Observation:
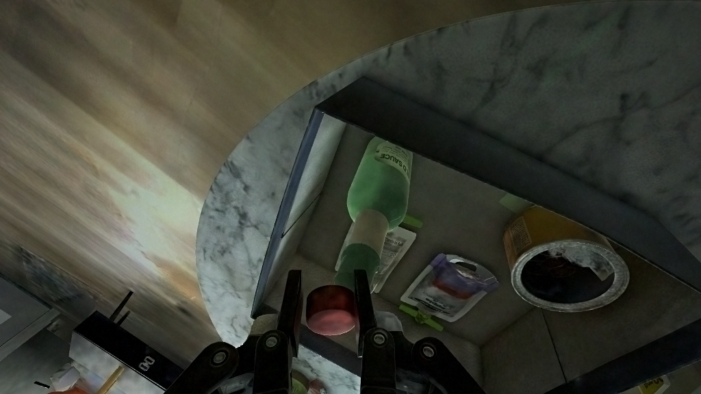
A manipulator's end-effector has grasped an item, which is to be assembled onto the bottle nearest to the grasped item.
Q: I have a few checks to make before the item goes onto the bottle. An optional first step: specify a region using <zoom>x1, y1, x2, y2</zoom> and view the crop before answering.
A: <zoom>270, 250, 370, 350</zoom>
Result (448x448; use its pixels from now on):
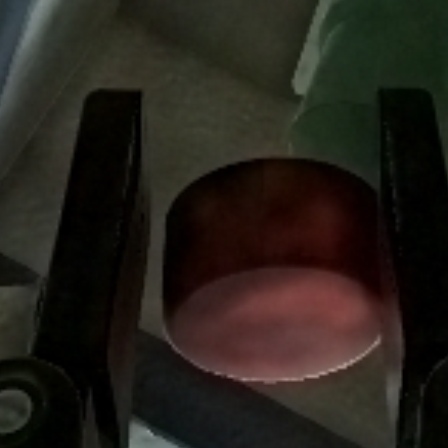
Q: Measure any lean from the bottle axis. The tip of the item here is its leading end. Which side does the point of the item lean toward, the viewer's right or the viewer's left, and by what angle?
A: The viewer's left, 21°
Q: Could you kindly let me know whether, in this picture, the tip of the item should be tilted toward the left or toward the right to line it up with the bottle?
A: The tip should be tilted toward the right.
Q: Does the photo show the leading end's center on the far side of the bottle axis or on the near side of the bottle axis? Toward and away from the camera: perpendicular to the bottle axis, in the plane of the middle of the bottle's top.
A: far side
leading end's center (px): (276, 222)
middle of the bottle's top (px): (366, 163)
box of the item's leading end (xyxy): [166, 156, 385, 283]
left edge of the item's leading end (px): (166, 212)
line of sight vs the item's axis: 56 deg
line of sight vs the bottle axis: 51 deg
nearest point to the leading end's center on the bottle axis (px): (339, 237)
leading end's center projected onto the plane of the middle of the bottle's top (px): (307, 150)
